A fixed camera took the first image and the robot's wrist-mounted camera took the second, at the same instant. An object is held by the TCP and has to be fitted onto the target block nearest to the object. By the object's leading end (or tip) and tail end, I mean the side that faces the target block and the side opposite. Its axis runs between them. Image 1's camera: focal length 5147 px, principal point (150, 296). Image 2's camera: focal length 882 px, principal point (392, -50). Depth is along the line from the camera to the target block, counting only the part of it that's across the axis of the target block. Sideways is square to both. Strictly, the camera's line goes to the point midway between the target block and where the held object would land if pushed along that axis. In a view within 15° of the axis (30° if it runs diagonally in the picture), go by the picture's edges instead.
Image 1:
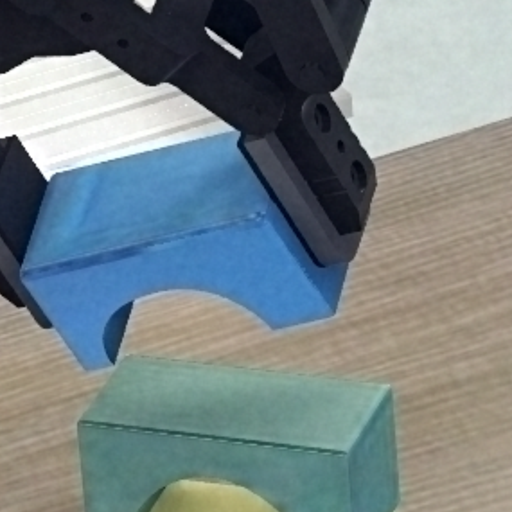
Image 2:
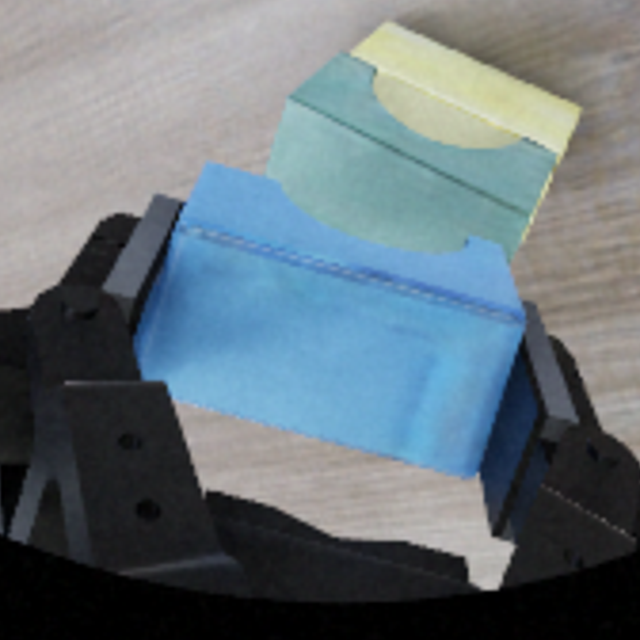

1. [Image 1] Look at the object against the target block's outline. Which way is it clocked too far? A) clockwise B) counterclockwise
B

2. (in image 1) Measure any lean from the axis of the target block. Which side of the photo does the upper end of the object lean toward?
The left.

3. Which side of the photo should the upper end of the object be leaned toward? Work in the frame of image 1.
The right.

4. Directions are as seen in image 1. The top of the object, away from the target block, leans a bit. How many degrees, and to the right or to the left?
25° to the left

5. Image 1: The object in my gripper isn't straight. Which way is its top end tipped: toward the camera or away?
Toward the camera.

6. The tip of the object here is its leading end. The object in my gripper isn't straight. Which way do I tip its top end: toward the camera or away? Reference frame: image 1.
Away from the camera.
